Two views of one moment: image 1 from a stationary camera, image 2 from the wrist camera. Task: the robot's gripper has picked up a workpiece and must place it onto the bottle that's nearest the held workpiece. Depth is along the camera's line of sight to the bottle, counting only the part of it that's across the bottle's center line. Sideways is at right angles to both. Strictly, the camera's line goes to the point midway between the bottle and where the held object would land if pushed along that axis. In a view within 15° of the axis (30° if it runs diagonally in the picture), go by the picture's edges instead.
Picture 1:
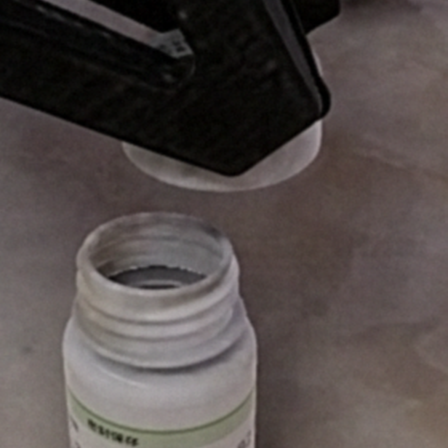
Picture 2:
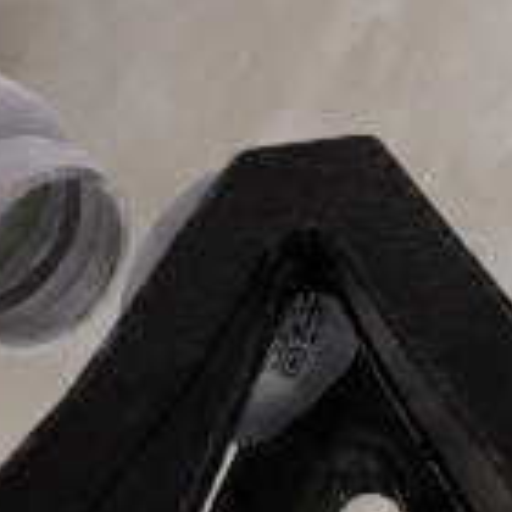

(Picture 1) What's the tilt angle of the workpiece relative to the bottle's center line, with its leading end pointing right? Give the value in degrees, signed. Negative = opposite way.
-0.5
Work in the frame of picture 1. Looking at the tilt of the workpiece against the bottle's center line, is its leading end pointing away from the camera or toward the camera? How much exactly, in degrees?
Away, 3.7 degrees
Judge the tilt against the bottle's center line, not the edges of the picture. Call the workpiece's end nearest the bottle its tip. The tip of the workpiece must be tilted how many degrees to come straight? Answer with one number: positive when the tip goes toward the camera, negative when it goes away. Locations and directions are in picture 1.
+3.7°
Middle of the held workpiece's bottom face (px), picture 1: (219, 138)
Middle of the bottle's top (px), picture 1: (154, 250)
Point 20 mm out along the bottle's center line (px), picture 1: (151, 128)
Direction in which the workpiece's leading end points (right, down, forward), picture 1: [0.12, 0.83, 0.54]
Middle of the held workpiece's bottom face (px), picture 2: (215, 276)
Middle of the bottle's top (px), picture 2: (50, 263)
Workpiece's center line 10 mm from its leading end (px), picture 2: (282, 322)
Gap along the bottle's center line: 18.6 mm
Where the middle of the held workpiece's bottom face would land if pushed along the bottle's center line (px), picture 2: (111, 207)
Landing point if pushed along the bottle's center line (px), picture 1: (219, 252)
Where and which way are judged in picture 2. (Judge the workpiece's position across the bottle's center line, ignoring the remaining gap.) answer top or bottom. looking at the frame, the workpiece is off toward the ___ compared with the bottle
top
